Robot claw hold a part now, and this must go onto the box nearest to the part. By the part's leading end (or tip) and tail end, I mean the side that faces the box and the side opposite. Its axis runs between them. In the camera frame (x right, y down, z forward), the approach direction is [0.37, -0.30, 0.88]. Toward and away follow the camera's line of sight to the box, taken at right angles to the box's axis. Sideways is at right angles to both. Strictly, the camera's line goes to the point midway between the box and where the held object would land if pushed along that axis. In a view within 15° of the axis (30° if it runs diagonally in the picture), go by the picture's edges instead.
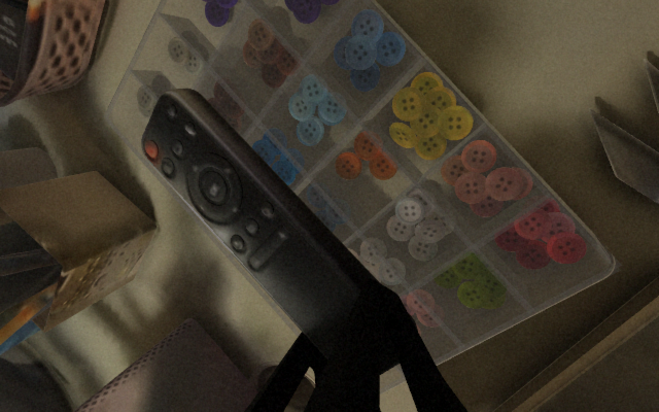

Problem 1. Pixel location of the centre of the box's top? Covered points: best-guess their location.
(306, 177)
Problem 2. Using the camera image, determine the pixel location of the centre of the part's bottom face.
(281, 228)
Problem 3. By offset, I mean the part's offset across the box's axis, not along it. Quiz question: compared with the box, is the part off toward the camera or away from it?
Away from it
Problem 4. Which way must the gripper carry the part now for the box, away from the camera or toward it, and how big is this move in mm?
Toward the camera, 22 mm.
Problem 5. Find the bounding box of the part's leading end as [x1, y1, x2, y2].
[161, 82, 426, 366]
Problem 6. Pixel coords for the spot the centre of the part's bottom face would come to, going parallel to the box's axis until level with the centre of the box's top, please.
(286, 225)
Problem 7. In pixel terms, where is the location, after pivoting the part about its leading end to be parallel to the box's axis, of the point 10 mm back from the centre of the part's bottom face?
(269, 237)
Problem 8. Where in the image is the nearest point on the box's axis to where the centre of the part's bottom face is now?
(302, 179)
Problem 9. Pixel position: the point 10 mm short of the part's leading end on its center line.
(268, 237)
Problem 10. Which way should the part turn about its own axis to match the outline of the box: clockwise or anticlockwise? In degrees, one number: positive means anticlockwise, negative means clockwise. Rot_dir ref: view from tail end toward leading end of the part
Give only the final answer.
-2
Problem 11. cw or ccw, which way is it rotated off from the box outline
ccw
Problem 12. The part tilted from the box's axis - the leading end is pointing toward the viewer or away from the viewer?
Toward
